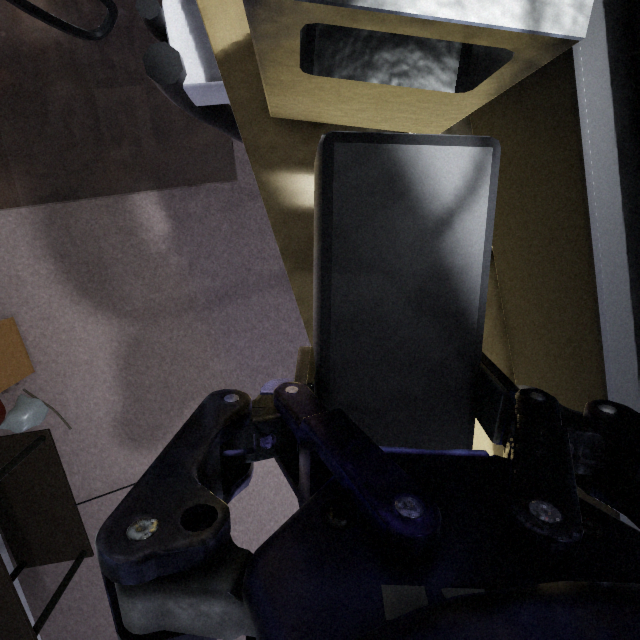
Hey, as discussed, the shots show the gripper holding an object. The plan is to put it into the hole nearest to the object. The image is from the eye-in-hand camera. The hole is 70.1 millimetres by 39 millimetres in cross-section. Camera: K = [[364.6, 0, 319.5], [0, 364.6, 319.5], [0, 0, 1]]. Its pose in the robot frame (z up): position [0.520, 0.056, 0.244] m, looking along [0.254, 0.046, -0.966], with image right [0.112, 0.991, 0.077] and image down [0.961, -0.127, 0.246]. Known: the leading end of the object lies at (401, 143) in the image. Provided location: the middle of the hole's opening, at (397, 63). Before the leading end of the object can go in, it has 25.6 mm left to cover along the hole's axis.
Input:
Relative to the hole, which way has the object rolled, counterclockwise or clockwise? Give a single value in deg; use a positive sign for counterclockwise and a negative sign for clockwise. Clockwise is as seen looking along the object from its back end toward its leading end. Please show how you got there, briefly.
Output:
Across its leading end, its midline runs from (319, 140) to (480, 145)
Matched to the hole, that would run from (319, 140) to (480, 145)
So it's rolled about 0°
Answer: 0

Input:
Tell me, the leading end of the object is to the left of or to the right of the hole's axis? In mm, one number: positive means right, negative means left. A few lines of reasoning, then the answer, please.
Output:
Leading end at (401, 143), hole at (397, 63)
Gap along the axis ≈ 25.6 mm
Pushed straight in, it lands at (411, 67)
Its miss has a component of 14.3 px right
Scale that way ≈ 2.81 px/mm
Offset = 14.3 / 2.81 = 5.1 mm
Answer: 5.1

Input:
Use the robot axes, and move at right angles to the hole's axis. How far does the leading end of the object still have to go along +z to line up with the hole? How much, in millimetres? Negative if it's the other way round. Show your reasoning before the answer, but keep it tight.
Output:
Move right ≈ -5.1 mm, along [0.19, 0.95, 0.24]
Move to the far side ≈ -2.6 mm, along [0.05, 0.24, -0.97]
z: -5.1 × 0.24 + -2.6 × -0.97 = 1.3 mm
Answer: 1.3

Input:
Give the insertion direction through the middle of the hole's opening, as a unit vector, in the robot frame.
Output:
[-0.98, 0.20, 0.00]

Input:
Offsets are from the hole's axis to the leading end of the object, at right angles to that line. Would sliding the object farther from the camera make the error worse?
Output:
Yes

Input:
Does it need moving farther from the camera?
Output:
No.

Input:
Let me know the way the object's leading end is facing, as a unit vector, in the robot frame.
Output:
[-0.99, 0.13, -0.07]

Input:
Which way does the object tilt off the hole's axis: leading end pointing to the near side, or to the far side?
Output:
far side

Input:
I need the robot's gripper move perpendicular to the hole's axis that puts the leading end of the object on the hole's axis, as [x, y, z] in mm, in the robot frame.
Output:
[-1.1, -5.4, 1.3]

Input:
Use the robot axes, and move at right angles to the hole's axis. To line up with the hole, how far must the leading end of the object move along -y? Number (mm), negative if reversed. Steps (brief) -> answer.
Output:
Move right ≈ -5.1 mm, along [0.19, 0.95, 0.24]
Move to the far side ≈ -2.6 mm, along [0.05, 0.24, -0.97]
y: -5.1 × 0.95 + -2.6 × 0.24 = -5.5 mm
Answer: 5.5

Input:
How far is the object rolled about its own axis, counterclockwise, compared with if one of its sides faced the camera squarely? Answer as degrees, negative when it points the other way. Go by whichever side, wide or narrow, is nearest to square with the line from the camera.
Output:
-15
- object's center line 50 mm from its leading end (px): (394, 275)
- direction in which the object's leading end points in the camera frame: [0.01, -0.98, -0.18]
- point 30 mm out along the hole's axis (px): (386, 153)
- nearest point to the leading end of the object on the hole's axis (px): (387, 140)
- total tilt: 6 degrees
